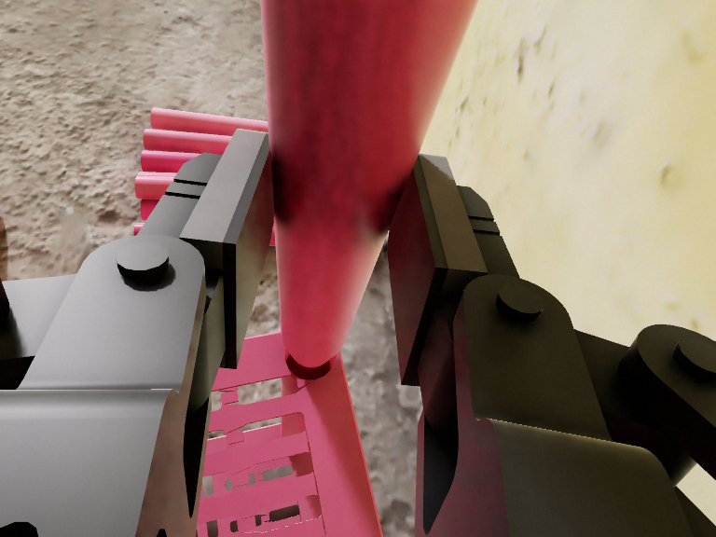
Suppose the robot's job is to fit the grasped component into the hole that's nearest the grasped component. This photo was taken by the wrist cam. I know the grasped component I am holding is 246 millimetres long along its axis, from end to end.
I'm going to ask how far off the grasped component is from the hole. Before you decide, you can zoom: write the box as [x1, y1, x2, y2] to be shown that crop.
[240, 260, 380, 400]
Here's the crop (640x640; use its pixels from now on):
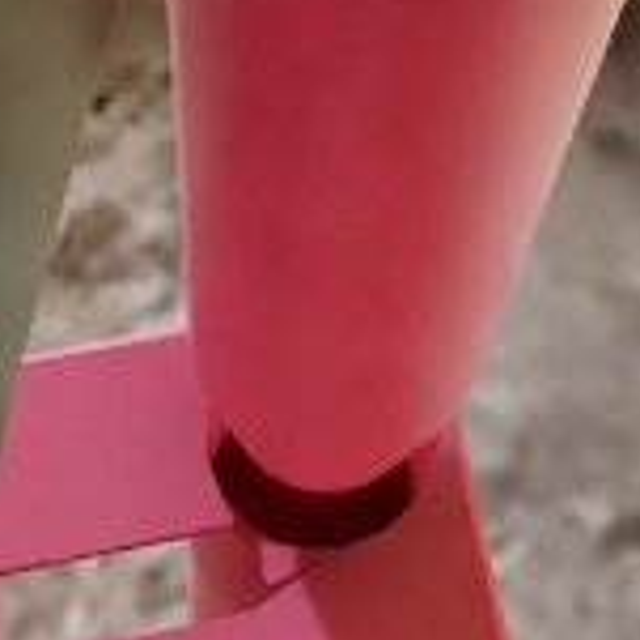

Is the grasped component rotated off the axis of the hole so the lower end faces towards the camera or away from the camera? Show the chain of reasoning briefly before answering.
If it were straight, the grasped component would be seen about 17° from end-on
It's seen about 14° from end-on
Its top leans 17 - 14 = 3° towards the camera, so its lower end points away from the camera
=> Away

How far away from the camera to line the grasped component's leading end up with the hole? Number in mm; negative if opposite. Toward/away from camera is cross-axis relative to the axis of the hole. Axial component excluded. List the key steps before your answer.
Lower end at (327, 395), hole at (320, 435)
Gap along the axis ≈ 3.7 mm
Pushed straight in, it lands at (324, 407)
Its miss has a component of 28.8 px away from the camera
Scale that way ≈ 10.42 px/mm
Offset = 28.8 / 10.42 = 2.8 mm
=> -2.8

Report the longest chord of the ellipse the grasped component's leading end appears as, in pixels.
195

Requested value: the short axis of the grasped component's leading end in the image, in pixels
190

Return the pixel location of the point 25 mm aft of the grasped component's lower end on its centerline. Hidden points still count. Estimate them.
(338, 321)

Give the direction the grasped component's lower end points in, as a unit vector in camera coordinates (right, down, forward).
[-0.12, 0.39, 0.91]

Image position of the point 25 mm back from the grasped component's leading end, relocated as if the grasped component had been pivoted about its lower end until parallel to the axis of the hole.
(343, 306)
